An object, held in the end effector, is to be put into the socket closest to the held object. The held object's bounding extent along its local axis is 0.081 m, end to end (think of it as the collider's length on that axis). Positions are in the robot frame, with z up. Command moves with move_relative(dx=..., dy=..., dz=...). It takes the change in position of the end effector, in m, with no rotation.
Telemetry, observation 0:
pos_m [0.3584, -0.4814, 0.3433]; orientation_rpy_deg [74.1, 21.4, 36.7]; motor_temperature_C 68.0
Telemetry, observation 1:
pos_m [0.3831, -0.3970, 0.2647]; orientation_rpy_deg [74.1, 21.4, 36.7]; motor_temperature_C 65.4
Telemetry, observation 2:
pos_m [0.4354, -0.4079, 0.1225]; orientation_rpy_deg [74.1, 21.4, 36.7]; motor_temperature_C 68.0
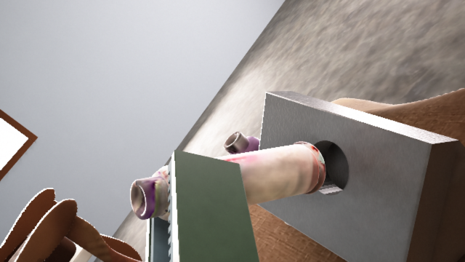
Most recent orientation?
[74.1, 21.4, 36.7]
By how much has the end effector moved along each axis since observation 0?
[0.0770, 0.0735, -0.2208]
